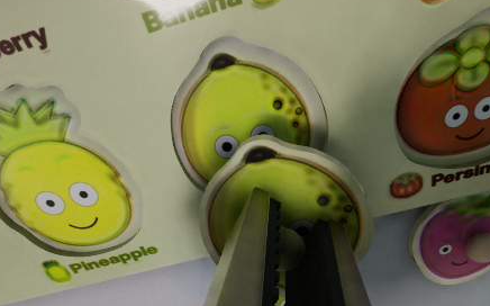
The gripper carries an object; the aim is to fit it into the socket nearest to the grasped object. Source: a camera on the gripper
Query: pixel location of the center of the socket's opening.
(249, 135)
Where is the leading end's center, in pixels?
(283, 225)
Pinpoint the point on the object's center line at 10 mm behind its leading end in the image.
(282, 248)
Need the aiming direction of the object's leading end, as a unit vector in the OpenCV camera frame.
[0.08, -0.57, 0.82]
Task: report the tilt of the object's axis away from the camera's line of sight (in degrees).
37 degrees
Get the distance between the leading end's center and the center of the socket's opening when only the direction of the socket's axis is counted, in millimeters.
23.9 mm
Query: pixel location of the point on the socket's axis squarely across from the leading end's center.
(252, 166)
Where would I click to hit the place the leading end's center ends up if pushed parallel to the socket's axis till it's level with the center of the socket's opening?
(275, 186)
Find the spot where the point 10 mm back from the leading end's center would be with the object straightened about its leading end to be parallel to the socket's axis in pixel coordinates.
(287, 247)
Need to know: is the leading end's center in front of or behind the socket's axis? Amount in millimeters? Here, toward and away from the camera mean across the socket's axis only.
Behind, 20.1 mm
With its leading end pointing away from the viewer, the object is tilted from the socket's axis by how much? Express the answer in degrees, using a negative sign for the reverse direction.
-1
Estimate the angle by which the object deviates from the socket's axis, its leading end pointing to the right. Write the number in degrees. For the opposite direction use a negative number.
8
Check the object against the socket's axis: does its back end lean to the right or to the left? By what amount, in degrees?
Left, 8 degrees
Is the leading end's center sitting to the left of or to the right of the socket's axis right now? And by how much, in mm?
Right, 5.8 mm
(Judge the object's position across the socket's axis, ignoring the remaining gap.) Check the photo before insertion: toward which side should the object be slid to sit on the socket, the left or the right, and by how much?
The left, 5.8 mm
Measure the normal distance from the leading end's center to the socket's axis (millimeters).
20.9 mm
